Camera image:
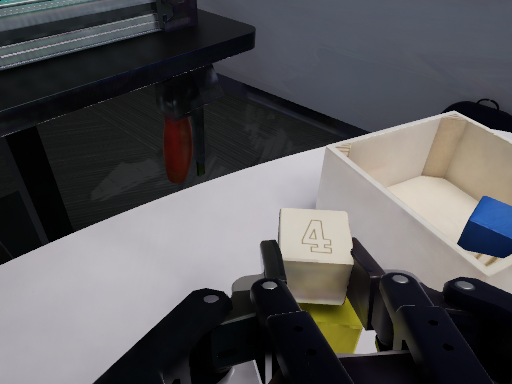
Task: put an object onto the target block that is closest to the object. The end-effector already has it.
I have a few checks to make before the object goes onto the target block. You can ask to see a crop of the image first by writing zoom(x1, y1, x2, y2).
zoom(220, 200, 400, 380)
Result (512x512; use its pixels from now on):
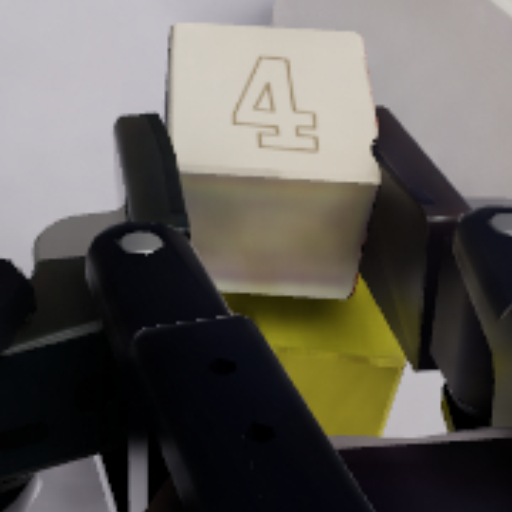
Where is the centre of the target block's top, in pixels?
[305, 271]
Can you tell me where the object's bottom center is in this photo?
[251, 216]
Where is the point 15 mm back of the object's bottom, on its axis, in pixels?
[261, 155]
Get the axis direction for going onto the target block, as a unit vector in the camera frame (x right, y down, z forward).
[-0.03, 0.79, 0.61]
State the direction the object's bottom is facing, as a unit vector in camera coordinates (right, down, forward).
[-0.01, 0.76, 0.65]
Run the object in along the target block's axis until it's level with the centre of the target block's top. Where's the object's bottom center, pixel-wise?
[247, 243]
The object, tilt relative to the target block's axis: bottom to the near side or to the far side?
Far side
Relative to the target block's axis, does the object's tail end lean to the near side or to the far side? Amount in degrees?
3° to the near side
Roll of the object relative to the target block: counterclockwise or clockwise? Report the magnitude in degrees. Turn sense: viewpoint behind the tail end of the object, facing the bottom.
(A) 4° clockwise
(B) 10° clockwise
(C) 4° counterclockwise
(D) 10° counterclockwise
C
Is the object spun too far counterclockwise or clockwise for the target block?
Counterclockwise
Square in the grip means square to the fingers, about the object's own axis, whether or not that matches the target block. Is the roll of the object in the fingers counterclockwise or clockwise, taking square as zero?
Clockwise
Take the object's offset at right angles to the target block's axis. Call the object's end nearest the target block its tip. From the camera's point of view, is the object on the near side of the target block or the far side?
The far side.
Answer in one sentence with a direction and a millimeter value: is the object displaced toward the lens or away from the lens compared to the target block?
It is displaced 2.9 mm away from the lens.
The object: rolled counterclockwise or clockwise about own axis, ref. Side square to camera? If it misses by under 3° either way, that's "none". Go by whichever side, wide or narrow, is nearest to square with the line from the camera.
Counterclockwise
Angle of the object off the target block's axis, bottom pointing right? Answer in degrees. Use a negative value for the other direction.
0
